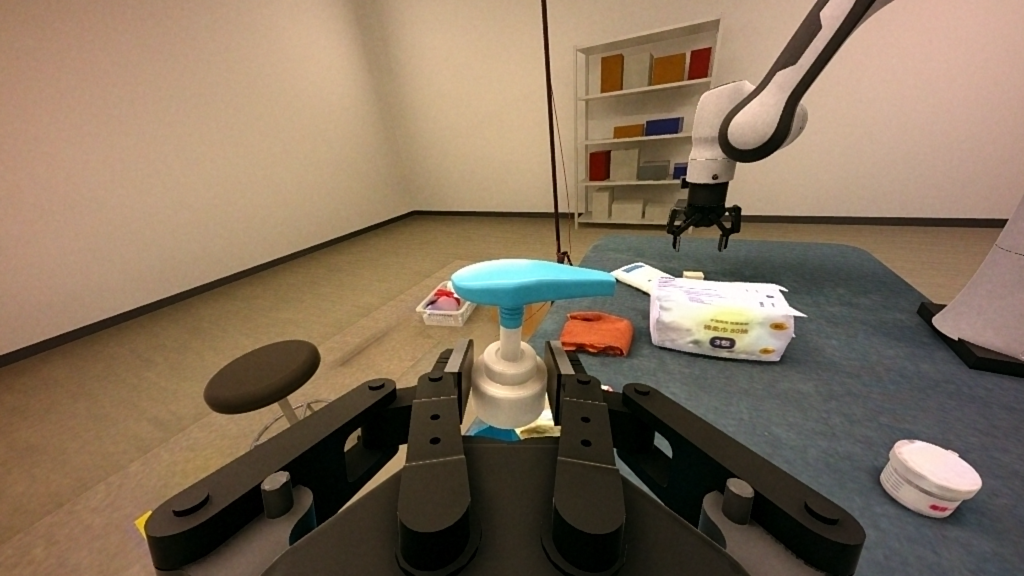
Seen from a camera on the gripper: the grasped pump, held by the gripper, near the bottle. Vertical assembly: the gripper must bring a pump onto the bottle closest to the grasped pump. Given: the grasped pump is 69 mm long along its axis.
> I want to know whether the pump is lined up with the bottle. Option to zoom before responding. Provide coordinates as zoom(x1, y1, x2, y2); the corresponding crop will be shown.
zoom(330, 276, 630, 576)
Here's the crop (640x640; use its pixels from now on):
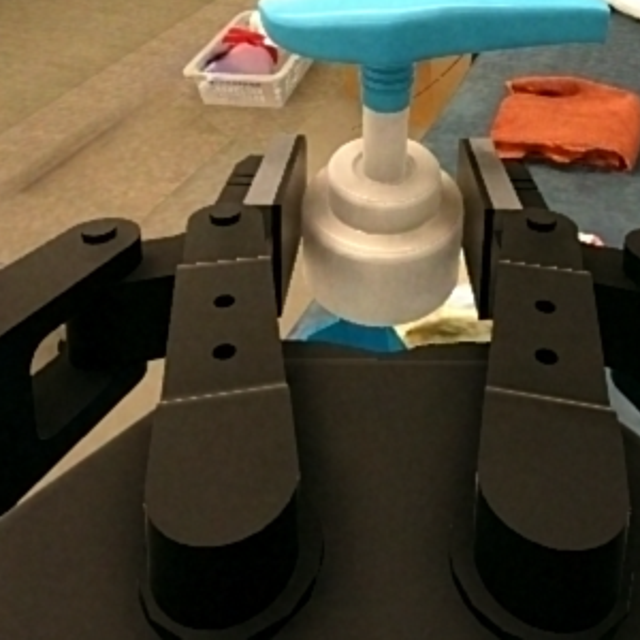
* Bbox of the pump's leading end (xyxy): [302, 209, 459, 326]
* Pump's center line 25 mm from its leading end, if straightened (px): (369, 174)
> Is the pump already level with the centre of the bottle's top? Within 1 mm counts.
No
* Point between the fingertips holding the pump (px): (381, 186)
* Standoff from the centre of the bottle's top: 23.0 mm
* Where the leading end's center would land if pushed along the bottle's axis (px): (390, 332)
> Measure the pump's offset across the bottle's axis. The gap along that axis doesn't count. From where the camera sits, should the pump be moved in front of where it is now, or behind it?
in front
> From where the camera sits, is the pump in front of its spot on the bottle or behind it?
behind
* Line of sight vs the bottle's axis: 38°
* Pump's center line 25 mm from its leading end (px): (384, 173)
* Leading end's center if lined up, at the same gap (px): (334, 293)
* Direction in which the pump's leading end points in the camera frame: [-0.03, 0.90, 0.43]
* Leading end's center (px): (381, 261)
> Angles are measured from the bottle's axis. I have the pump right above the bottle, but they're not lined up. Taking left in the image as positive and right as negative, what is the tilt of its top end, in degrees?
-7°
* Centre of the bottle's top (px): (348, 365)
